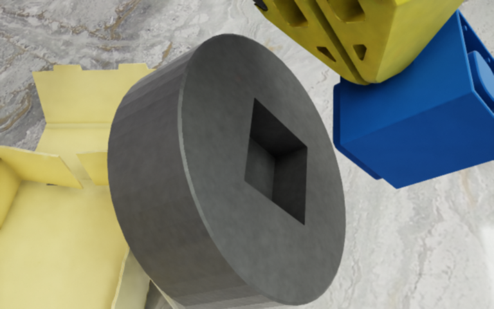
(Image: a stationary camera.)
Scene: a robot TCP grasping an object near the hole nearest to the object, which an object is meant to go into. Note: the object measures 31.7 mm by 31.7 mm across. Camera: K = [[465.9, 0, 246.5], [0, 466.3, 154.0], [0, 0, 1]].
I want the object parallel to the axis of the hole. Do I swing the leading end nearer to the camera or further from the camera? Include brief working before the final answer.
If it were straight, the object would be seen about 69° from end-on
It's seen about 64° from end-on
Its tail end leans 69 - 64 = 5° nearer to the camera, so its leading end points further from the camera
=> Nearer
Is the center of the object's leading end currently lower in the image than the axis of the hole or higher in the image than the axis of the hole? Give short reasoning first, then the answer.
Leading end at (355, 132), hole at (279, 161)
Gap along the axis ≈ 32.2 mm
Pushed straight in, it lands at (277, 159)
Its miss has a component of 2.4 px toward the top of the picture
Scale that way ≈ 2.68 px/mm
Offset = 2.4 / 2.68 = 0.9 mm
=> Higher
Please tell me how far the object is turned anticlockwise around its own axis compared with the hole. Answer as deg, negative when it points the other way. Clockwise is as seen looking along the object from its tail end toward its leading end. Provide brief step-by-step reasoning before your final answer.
Across its leading end, its midline runs from (355, 101) to (356, 166)
Matched to the hole, that would run from (355, 102) to (356, 165)
So it's rolled about 1° anticlockwise
=> 1
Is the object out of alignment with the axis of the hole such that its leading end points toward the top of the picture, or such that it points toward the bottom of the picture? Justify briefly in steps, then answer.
Leading end at (355, 132)
30 mm back along its center line: (443, 96)
If it were straight, that would be at (447, 100)
The difference has a component of 5.0 px toward the top of the picture
At about 3.39 px/mm, that's 5.0 / 3.39 = 1.5 mm
Its tail end leans asin(1.5 / 30) = 3° that way, so its leading end points toward the bottom of the picture
=> Down
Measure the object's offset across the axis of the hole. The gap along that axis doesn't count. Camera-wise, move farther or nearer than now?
Farther
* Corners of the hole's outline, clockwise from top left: (254, 97), (307, 147), (304, 225), (244, 180)
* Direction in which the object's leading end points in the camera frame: [-0.71, 0.32, 0.63]
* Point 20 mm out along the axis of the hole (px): (326, 145)
